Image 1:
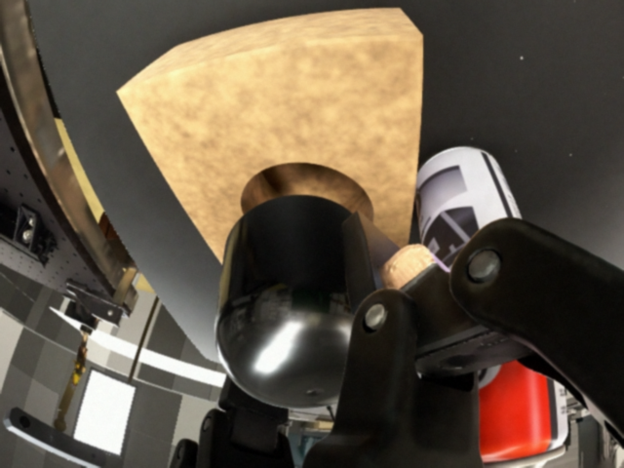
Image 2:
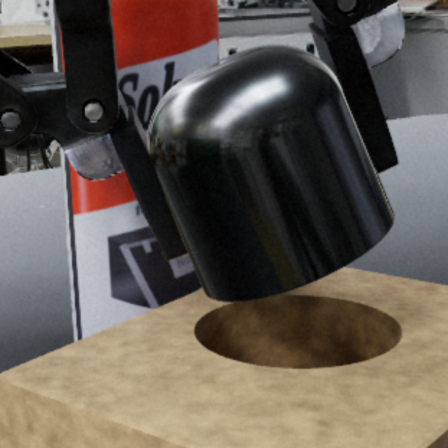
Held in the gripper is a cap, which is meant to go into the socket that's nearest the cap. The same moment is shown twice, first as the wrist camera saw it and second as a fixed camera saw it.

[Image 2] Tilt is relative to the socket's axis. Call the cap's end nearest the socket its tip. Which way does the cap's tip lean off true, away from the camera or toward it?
Away
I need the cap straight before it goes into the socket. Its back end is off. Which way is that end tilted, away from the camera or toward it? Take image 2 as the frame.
Toward the camera.
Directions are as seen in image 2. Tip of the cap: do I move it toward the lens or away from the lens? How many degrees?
Toward the lens, 4°
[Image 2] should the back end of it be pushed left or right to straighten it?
right
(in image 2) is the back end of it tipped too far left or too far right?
left
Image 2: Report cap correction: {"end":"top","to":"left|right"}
{"end":"top","to":"right"}
